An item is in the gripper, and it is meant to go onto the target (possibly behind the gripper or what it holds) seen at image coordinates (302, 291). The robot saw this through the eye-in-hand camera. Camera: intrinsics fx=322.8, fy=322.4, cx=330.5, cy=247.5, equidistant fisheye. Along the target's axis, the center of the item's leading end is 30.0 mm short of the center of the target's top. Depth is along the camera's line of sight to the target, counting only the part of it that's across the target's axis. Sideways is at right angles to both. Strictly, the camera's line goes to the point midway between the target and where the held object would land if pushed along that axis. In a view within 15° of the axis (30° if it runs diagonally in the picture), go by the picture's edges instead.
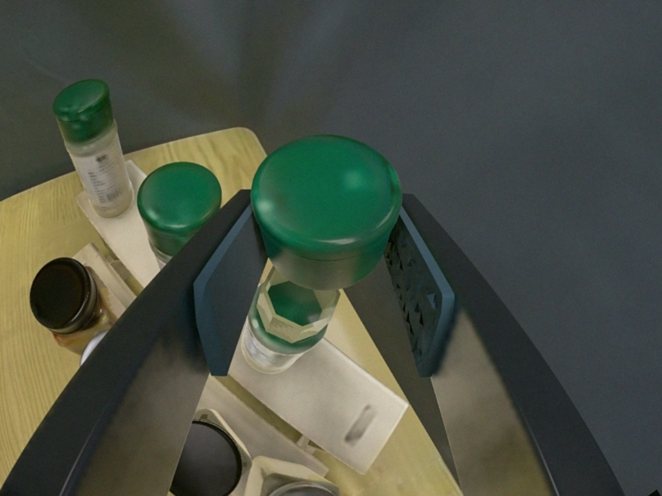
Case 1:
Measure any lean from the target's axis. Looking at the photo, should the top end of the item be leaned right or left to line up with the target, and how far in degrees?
Right, 13.2°
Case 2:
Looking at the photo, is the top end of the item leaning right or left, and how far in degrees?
Left, 13.2°
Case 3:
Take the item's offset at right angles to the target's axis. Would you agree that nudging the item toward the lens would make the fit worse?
No
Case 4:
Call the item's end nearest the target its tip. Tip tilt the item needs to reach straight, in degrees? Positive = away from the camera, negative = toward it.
-7.1°
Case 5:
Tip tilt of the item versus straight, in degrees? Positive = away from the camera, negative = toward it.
+7.1°
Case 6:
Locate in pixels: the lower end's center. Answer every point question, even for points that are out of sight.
(325,234)
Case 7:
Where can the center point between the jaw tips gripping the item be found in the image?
(325,221)
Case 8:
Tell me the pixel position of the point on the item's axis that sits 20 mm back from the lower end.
(326,189)
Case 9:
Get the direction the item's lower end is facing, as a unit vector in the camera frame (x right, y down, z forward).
[-0.03, 0.49, 0.87]
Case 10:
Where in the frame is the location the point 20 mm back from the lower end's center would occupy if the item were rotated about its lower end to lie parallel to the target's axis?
(348,191)
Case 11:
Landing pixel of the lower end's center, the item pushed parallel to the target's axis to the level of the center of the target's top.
(302,277)
